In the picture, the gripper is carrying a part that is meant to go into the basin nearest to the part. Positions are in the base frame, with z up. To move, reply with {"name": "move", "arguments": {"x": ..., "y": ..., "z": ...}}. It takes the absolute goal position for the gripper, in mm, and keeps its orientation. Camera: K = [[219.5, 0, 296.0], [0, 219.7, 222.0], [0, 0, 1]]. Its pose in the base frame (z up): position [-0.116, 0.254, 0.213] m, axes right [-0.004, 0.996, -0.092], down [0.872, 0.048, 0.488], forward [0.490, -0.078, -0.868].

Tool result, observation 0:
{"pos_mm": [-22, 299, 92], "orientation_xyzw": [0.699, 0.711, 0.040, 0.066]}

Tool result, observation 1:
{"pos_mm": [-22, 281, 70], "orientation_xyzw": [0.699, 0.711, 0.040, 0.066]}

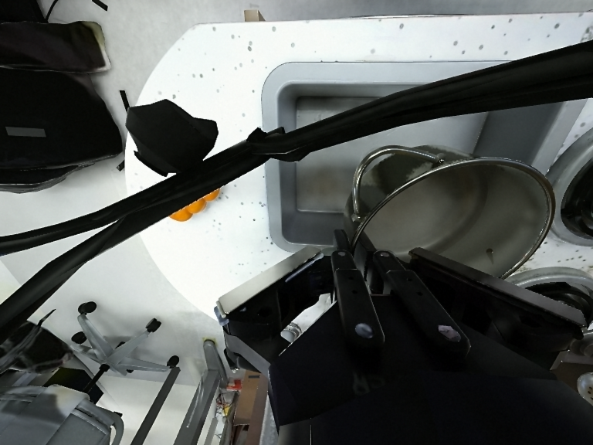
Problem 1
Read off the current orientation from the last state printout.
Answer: [0.699, 0.711, 0.040, 0.066]
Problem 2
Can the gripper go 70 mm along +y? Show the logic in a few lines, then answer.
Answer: Now at [-22, 281, 70]
Move by [0, 70, 0]
x: -22 + 0 = -22
y: 281 + 70 = 351
z: 70 + 0 = 70
So: {"name": "move", "arguments": {"x": -22, "y": 351, "z": 70}}
